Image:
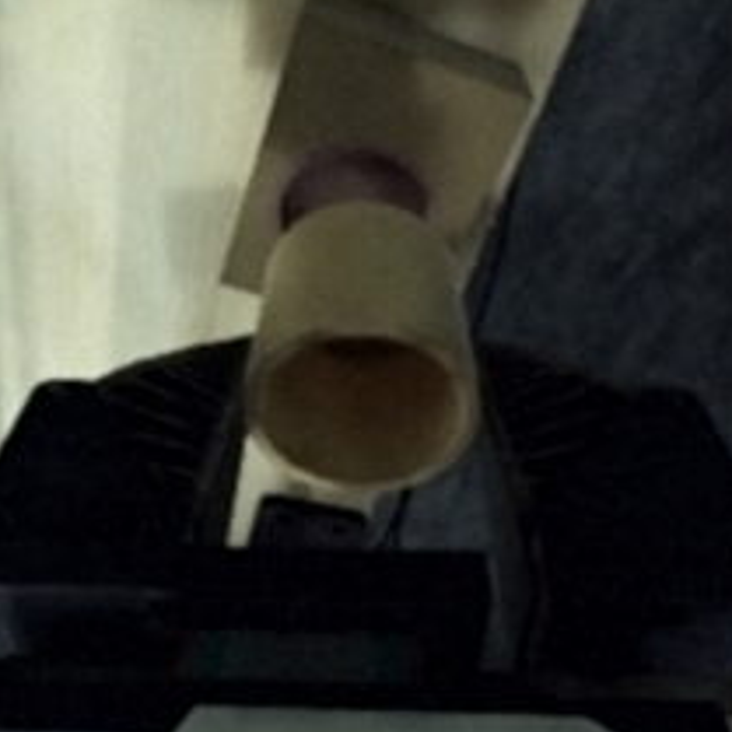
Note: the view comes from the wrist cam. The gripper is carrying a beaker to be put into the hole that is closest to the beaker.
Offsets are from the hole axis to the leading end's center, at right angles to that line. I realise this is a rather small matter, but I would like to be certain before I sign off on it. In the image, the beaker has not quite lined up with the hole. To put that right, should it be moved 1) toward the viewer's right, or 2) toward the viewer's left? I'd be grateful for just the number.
2
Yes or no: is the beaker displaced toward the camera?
Yes
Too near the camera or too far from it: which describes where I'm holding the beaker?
Too near the camera.
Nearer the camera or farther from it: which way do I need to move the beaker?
Farther from it.
